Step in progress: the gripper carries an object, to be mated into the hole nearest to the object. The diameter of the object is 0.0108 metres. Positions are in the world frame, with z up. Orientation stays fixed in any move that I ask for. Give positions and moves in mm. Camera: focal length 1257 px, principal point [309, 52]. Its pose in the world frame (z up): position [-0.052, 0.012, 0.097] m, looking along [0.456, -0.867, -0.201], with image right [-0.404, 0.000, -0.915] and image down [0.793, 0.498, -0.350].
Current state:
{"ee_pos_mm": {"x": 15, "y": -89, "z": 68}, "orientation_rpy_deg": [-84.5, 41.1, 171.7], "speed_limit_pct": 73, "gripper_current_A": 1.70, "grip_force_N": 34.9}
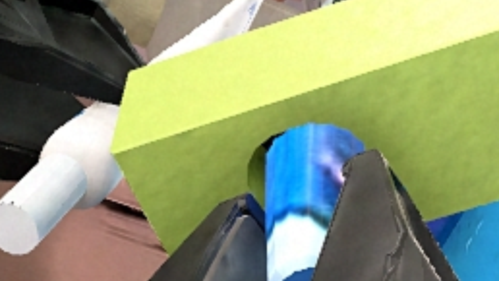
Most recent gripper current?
1.70 A
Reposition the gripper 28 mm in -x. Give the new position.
{"x": -13, "y": -89, "z": 68}
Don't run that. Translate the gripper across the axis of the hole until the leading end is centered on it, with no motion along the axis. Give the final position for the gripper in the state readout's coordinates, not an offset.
{"x": 21, "y": -89, "z": 67}
